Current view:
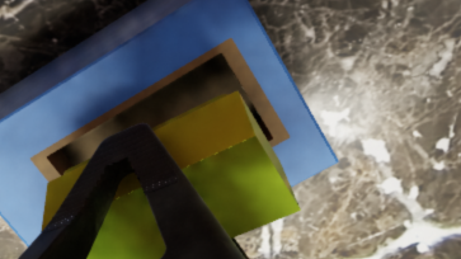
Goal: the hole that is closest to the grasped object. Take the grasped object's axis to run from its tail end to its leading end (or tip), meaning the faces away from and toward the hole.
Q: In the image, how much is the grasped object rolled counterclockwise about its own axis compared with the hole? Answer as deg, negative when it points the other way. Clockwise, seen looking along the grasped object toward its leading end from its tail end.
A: -1

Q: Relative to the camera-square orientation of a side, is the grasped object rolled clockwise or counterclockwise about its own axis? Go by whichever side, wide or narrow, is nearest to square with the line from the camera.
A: counterclockwise

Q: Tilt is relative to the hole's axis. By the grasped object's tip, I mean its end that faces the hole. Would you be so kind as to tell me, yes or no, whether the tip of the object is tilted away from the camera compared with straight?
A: No

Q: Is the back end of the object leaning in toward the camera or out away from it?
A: away

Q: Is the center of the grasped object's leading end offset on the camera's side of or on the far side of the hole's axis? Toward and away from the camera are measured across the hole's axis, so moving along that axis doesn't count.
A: camera's side

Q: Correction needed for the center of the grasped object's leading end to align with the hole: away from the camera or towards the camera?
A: away

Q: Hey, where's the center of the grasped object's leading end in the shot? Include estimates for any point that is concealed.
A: [161, 160]

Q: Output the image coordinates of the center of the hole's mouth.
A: [159, 147]

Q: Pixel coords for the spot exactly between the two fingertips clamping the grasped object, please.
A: [157, 174]

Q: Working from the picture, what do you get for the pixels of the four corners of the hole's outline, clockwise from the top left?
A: [45, 157], [221, 52], [273, 138], [105, 231]

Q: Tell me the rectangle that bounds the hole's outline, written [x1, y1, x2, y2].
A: [45, 52, 273, 231]

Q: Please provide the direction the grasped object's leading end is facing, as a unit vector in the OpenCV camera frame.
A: [-0.04, -0.55, 0.84]

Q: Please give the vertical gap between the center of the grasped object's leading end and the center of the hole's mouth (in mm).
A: 14

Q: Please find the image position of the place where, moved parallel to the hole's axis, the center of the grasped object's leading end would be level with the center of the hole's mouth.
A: [158, 139]

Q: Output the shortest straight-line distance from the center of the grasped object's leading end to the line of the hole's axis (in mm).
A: 3

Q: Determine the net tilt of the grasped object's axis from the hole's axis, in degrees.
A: 14
